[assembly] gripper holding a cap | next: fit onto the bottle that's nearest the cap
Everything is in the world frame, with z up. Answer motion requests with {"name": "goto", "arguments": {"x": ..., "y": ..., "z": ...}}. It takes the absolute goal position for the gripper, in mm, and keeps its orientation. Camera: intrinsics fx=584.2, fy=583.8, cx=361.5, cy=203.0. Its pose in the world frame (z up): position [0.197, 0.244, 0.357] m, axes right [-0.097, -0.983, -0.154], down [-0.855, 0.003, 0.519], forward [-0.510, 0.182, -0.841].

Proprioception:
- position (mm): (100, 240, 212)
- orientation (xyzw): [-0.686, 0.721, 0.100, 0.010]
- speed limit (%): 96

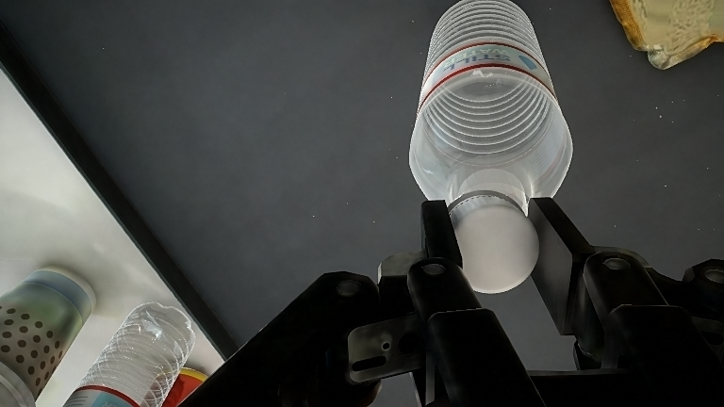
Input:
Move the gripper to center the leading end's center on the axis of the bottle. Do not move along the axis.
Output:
{"name": "goto", "arguments": {"x": 97, "y": 236, "z": 212}}
